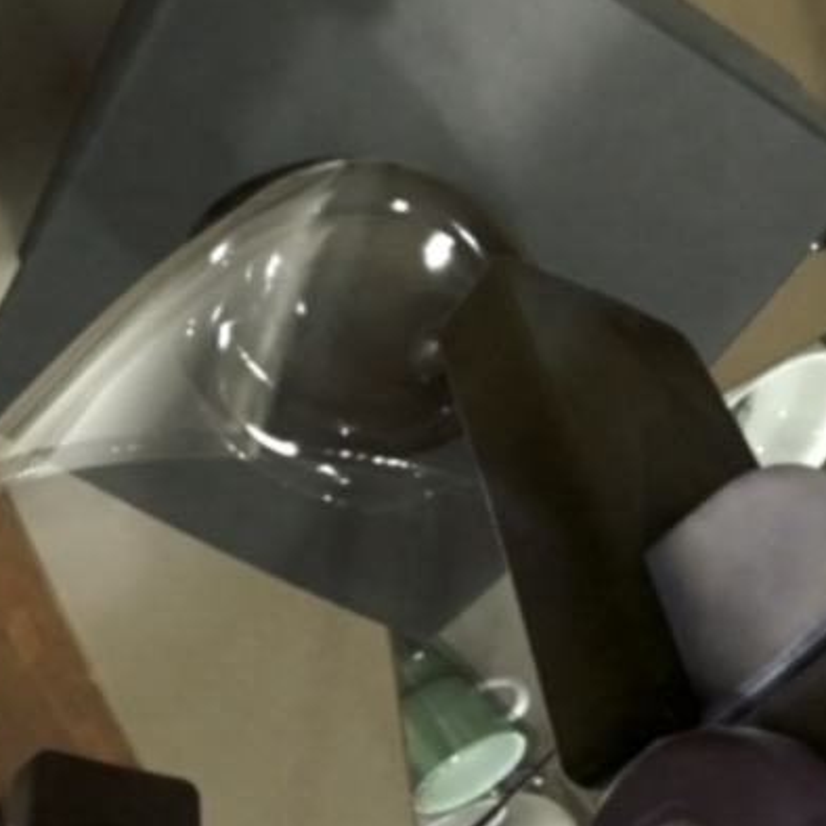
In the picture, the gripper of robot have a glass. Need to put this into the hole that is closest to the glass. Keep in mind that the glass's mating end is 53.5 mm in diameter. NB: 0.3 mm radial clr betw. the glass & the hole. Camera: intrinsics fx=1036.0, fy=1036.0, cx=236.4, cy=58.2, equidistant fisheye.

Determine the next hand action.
Move the glass 3 mm left and 7 mm away from the camera. Then guide it straight in.
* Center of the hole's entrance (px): (347, 325)
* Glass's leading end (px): (368, 299)
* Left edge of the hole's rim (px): (165, 302)
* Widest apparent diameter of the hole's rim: 368 px
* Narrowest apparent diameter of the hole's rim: 304 px
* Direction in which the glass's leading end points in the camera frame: [0.19, -0.33, 0.92]
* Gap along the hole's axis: 3 mm
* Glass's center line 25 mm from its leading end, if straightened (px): (356, 409)
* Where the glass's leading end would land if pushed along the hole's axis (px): (369, 289)
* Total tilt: 1 degree
